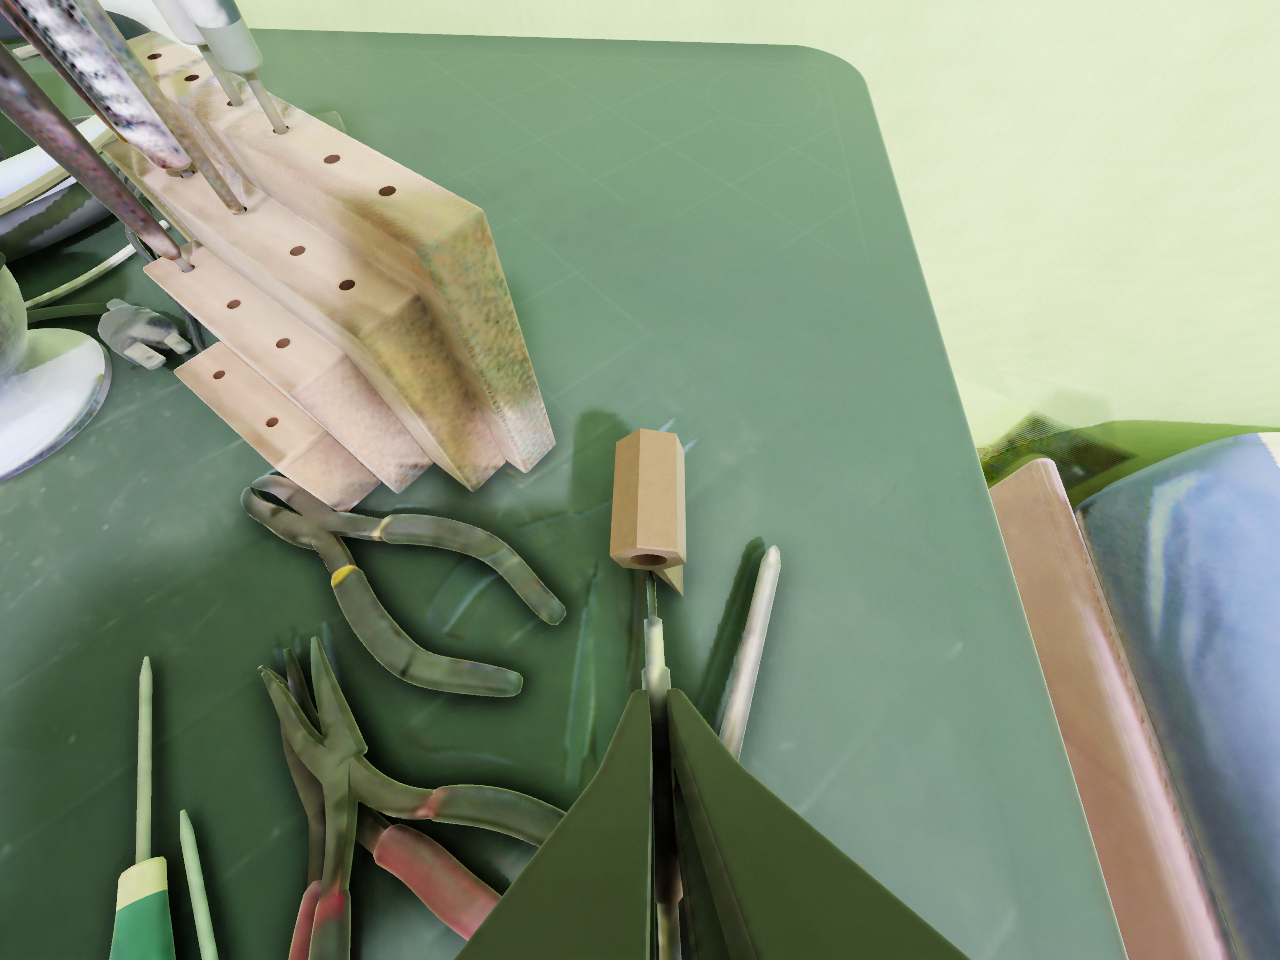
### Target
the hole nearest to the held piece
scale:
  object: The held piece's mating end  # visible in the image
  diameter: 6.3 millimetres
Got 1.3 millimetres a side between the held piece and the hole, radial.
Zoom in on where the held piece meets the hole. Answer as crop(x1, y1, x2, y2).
crop(550, 520, 730, 700)
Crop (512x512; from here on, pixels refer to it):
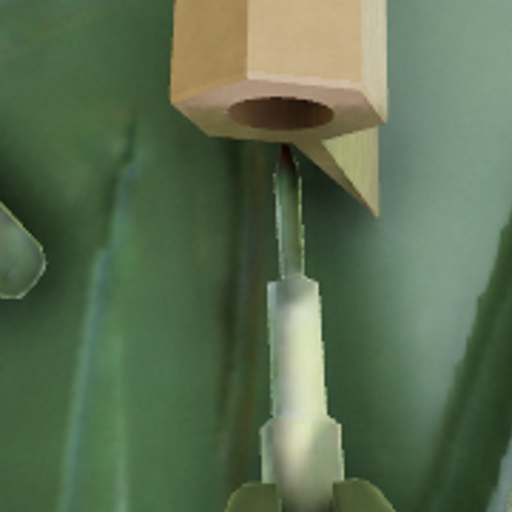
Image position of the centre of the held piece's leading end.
(285, 145)
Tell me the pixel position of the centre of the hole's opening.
(280, 114)
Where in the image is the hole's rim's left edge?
(225, 112)
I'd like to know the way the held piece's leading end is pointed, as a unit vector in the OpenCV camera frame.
[-0.04, -0.88, 0.48]
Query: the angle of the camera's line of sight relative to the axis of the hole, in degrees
73
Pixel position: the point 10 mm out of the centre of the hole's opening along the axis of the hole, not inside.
(278, 235)
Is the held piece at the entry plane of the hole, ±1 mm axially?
Yes
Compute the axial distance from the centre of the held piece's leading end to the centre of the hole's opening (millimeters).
0.4
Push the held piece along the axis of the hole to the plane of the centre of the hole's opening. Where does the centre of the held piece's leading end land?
(285, 140)
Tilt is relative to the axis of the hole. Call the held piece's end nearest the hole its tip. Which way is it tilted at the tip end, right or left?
left
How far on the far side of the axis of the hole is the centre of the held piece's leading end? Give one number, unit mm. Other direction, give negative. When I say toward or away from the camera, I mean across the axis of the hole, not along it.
7.7
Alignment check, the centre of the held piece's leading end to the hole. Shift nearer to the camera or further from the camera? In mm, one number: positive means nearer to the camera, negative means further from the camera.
7.7
